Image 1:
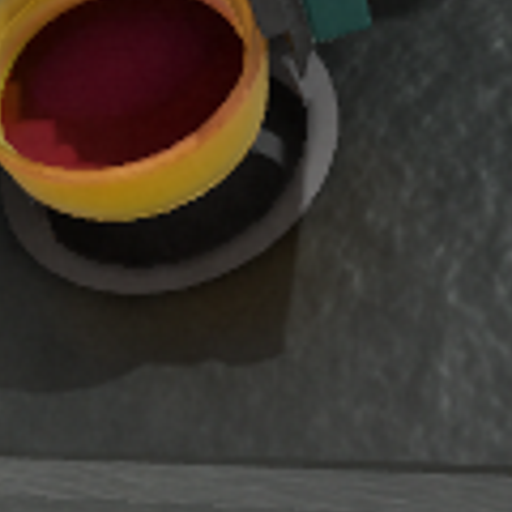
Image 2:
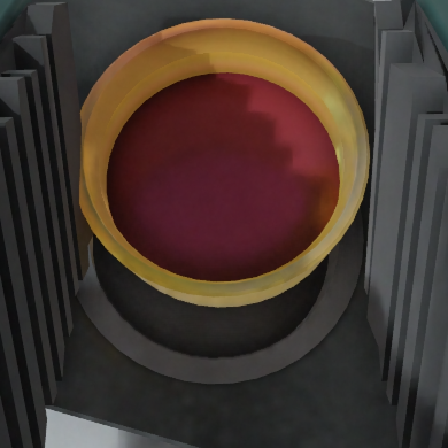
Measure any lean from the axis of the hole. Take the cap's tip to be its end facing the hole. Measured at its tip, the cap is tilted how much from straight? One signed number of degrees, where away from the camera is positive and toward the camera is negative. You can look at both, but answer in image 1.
+5.4°
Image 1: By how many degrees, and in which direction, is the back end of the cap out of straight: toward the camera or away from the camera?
5.4°, toward the camera
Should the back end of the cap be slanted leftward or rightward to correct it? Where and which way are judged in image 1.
It should be slanted leftward.
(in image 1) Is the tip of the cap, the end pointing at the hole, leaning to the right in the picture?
No
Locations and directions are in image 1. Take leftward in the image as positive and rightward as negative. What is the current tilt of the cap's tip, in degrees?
4.8°
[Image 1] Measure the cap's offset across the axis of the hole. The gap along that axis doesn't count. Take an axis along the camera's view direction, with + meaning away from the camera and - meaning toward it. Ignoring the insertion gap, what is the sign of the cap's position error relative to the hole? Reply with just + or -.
-
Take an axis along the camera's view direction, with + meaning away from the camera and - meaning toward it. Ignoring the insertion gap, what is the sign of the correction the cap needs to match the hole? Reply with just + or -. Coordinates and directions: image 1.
+
